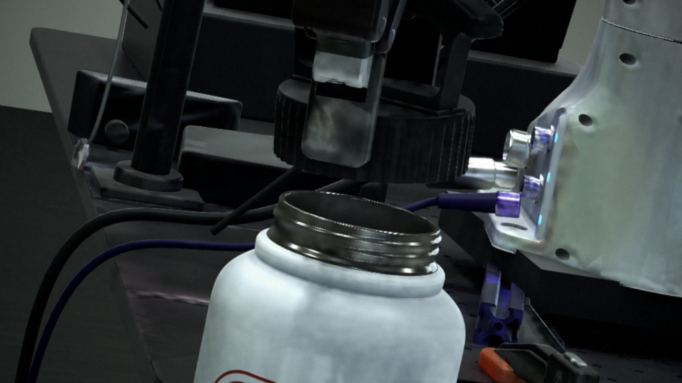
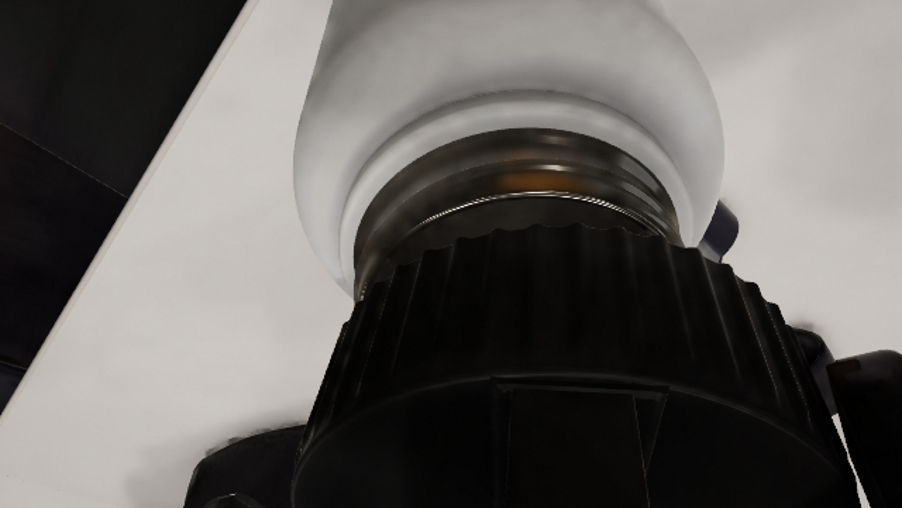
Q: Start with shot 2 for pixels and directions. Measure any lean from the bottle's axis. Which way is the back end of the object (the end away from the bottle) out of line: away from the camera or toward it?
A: Toward it
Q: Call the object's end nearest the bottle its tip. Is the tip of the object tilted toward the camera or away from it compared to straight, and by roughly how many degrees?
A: Away from the camera, 3°
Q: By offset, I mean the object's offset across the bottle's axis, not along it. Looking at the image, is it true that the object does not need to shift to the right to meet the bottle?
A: Yes
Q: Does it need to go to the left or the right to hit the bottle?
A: left
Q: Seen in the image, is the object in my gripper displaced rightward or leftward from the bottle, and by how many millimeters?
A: Rightward, 3.7 mm
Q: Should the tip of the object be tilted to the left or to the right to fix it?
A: The tip should be tilted to the left.
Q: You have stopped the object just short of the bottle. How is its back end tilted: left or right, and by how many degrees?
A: Left, 7°
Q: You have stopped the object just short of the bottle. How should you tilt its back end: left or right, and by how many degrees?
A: Right, 7°
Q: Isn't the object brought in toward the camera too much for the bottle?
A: Yes
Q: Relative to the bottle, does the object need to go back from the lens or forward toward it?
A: Back from the lens, 2.5 mm.
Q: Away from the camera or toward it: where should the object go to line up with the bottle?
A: Away from it
